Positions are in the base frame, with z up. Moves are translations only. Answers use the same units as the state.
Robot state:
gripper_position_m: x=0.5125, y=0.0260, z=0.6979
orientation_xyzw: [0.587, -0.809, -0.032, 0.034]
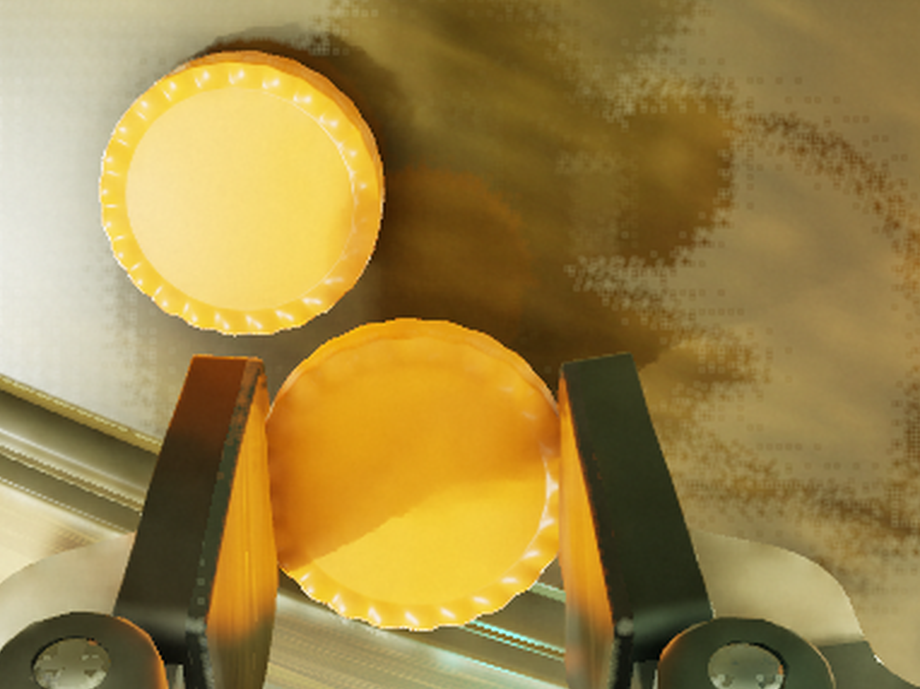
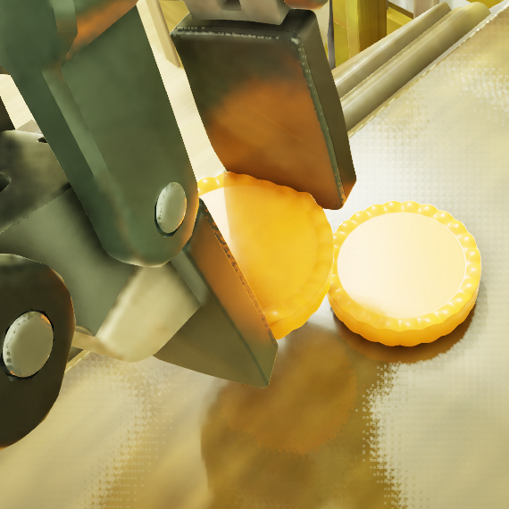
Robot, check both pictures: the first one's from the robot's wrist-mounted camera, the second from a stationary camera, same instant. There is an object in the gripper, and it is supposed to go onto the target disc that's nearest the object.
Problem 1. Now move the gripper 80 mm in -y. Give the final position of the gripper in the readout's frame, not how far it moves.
x=0.5125, y=-0.0540, z=0.6979

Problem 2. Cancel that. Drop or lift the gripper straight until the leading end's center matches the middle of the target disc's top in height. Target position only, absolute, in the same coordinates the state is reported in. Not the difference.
x=0.5125, y=0.0260, z=0.6812
